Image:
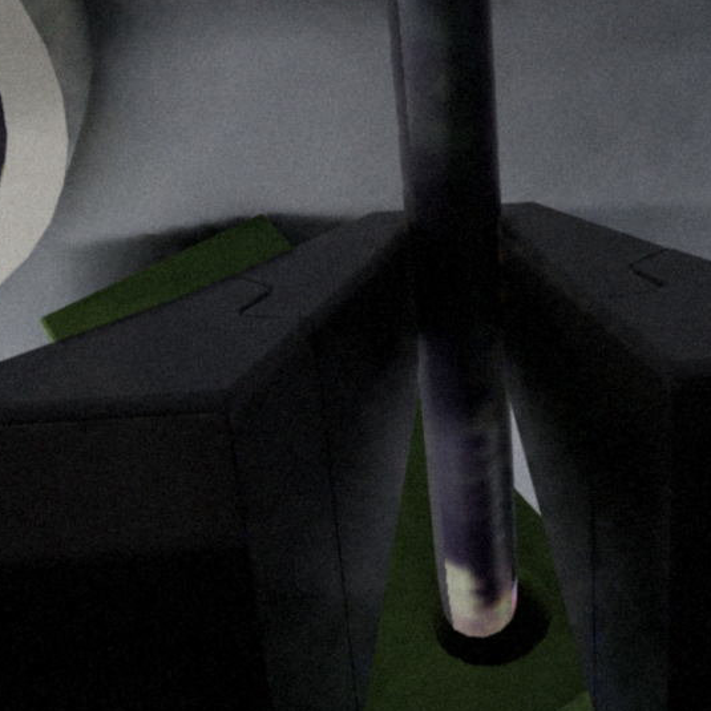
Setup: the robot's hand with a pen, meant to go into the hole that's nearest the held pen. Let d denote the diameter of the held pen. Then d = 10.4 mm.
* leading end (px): (479, 608)
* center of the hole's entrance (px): (492, 612)
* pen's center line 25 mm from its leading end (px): (472, 502)
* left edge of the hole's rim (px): (431, 624)
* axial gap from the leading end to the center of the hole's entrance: 0.6 mm
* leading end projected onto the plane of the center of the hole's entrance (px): (480, 611)
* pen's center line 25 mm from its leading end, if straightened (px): (457, 483)
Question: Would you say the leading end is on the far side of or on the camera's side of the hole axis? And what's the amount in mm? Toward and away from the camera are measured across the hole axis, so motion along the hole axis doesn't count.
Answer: 0.6 mm to the far side
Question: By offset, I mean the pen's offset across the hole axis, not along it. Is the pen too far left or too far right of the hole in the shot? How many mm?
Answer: Left, 1.5 mm
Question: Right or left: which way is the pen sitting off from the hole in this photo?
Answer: left
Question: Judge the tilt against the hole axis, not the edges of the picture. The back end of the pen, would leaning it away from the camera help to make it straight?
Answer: Yes
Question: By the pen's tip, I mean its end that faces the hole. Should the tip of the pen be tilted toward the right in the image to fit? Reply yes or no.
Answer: yes
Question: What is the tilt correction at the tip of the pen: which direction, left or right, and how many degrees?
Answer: Right, 3°
